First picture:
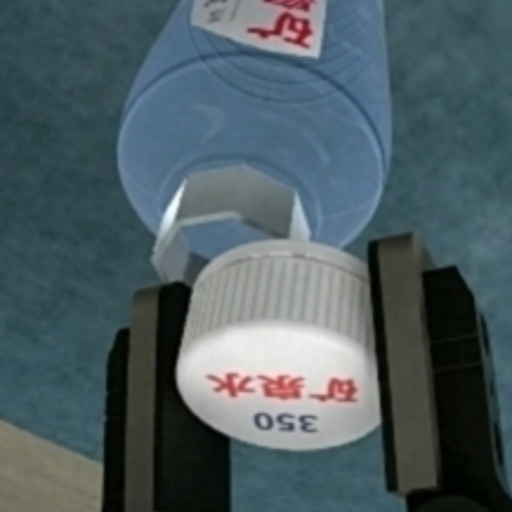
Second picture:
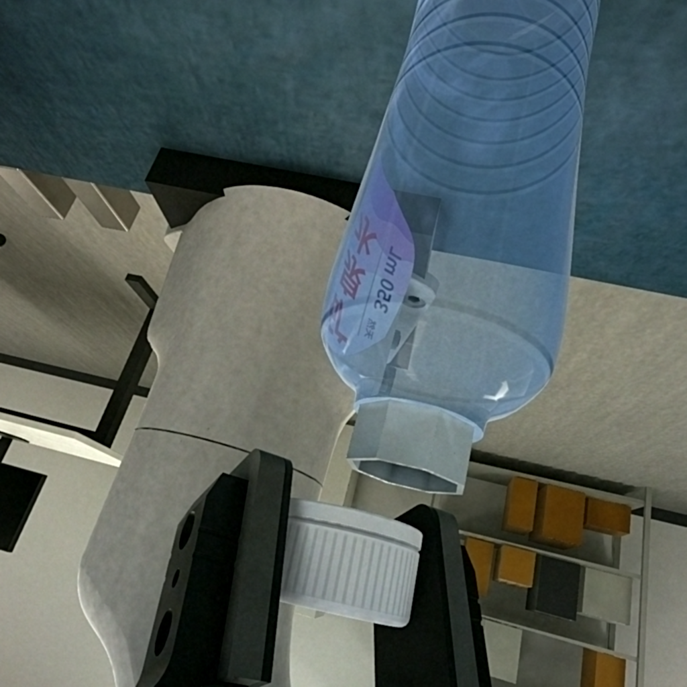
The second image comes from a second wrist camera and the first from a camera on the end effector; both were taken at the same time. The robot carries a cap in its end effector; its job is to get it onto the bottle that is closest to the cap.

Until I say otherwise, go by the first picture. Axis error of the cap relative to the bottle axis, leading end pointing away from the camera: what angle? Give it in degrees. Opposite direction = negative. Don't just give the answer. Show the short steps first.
Leading end at (294,311)
10 mm back along its center line: (287,361)
If it were straight, that would be at (288,358)
The difference has a component of 2.5 px farther from the camera
At about 4.2 px/mm, that's 2.5 / 4.2 = 0.6 mm
Its rear end leans asin(0.6 / 10) = 3° that way, so its leading end points closer to the camera
Answer: -3

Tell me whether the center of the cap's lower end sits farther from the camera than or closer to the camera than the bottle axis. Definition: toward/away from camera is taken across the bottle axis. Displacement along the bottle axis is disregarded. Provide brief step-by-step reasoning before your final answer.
The first picture: leading end at (294,311), bottle at (226,270)
The second picture: leading end at (341,517), bottle at (405,476)
Let g be the gap along the axis, d the offset away from the first picture's camera, and s the offset to the right in the first picture
s ≈ 12.3 mm
In the first picture it looks 4.1 mm out along the axis: 0.7 g + 0.71 d - 0.05 s = 4.1
In the second picture it looks 10.9 mm out along the axis: 0.98 g - 0.08 d - 0.17 s = 10.9
Solving: g = 12.8 mm, d = -5.9 mm
Answer: closer

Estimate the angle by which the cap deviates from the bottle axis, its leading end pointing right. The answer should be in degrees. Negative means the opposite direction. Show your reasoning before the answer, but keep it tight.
Leading end at (294,311)
10 mm back along its center line: (287,361)
If it were straight, that would be at (288,358)
The difference has a component of 0.1 px left
At about 6.58 px/mm, that's 0.1 / 6.58 = 0.0 mm
Its rear end leans asin(0.0 / 10) = 0° that way
Answer: 0

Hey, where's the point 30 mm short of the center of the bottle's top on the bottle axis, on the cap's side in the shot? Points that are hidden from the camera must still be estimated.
(198,407)

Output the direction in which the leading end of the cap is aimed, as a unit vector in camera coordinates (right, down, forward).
[0.10, -0.79, 0.60]

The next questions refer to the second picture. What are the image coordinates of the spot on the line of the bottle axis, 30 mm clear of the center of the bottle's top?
(373,623)

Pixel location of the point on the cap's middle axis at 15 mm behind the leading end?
(325,597)

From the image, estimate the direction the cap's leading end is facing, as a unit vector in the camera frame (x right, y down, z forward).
[0.20, -0.89, 0.41]

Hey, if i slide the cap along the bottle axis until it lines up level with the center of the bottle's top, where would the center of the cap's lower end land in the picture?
(356,457)

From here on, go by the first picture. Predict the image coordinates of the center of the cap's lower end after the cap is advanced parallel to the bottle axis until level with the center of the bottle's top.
(300,258)

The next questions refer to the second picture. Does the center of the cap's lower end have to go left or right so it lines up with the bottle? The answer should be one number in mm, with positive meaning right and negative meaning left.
11.1

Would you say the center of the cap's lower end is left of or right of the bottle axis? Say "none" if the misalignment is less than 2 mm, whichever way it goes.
left
